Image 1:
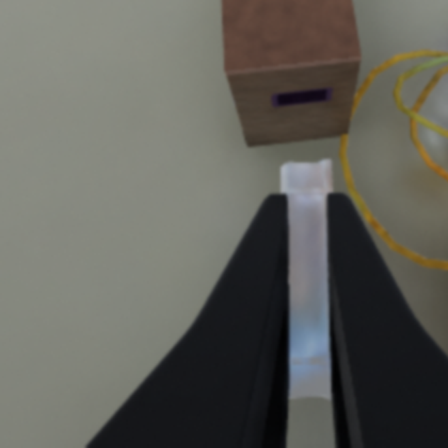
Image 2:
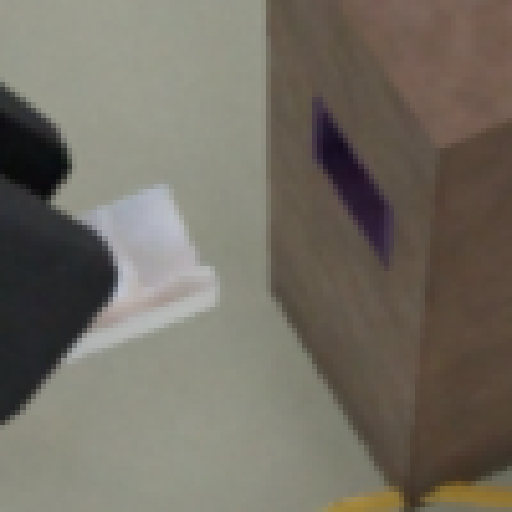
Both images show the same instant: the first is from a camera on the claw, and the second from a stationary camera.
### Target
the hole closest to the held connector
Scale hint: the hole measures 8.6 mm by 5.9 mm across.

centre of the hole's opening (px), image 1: (301,97)
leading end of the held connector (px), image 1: (306,160)
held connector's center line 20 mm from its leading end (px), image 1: (308,302)
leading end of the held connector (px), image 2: (196,241)
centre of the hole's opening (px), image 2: (351,181)
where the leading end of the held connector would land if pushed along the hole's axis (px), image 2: (348,177)
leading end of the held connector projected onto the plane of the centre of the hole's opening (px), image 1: (299,97)
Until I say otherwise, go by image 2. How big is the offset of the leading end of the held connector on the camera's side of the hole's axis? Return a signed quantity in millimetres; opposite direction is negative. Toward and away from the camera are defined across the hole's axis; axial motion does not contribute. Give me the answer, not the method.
-0.3
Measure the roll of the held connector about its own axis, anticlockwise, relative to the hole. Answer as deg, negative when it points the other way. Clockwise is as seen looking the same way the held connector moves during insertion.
-16
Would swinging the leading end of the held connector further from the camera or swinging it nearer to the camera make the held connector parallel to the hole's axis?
further
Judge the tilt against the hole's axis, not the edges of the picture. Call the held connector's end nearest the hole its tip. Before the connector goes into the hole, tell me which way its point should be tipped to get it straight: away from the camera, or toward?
Away
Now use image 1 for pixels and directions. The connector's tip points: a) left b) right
b
